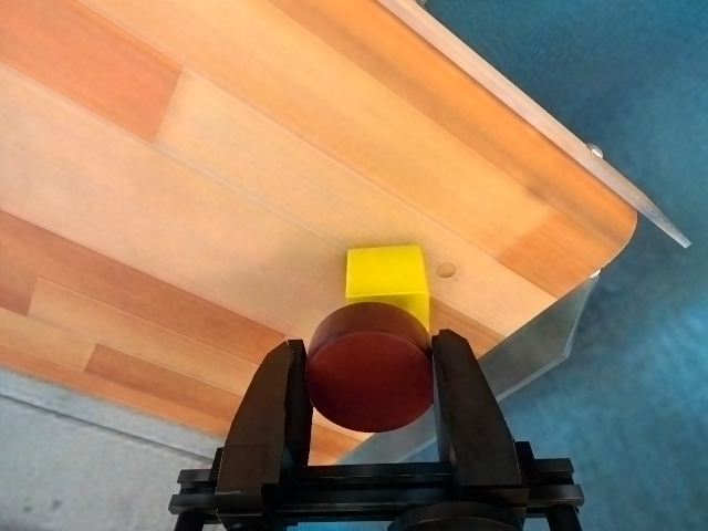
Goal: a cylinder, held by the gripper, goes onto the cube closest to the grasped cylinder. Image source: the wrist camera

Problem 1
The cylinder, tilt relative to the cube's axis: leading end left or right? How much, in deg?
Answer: right, 1°
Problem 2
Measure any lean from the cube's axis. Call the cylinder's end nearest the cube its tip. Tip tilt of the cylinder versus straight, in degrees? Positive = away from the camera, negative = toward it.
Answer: +13°
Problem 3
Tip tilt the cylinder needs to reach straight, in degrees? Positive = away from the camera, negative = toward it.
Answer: -13°
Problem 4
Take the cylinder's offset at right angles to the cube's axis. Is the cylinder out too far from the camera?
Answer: No
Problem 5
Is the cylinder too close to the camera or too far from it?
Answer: Too close
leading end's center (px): [371, 352]
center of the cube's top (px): [389, 323]
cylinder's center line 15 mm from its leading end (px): [370, 382]
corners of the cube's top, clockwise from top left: [345, 297], [430, 293], [428, 347], [353, 351]
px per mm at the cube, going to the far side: 1.9
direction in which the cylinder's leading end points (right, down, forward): [0.05, -0.44, 0.90]
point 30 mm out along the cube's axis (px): [393, 393]
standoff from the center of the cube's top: 15 mm
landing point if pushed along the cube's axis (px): [370, 320]
